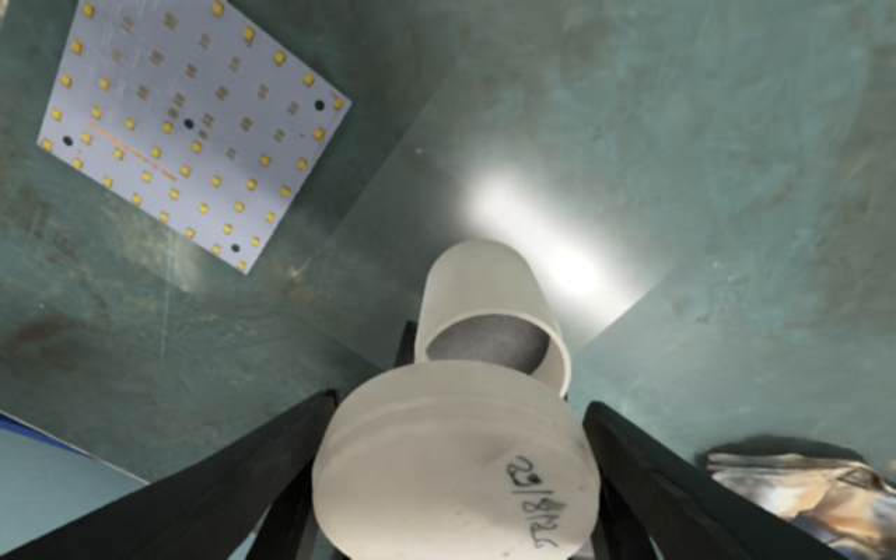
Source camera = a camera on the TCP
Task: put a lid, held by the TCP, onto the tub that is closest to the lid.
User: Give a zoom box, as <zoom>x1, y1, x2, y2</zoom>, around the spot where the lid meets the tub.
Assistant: <zoom>300, 160, 700, 560</zoom>
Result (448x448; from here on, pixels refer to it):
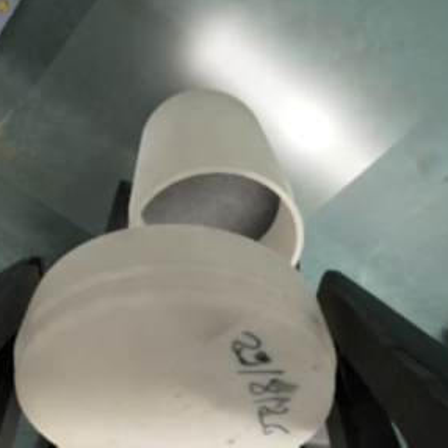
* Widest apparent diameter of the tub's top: 176 px
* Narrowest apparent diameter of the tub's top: 140 px
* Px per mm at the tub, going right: 3.3
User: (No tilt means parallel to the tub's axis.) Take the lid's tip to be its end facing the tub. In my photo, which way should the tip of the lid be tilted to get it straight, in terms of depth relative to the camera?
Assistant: Away from the camera
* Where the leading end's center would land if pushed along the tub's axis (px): (173, 229)
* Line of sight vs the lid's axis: 54°
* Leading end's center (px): (173, 330)
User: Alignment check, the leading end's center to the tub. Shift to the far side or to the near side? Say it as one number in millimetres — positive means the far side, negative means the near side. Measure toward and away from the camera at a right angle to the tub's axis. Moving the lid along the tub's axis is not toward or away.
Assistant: 6.3
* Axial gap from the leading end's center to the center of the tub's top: 36.3 mm
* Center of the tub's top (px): (215, 243)
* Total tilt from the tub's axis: 5°
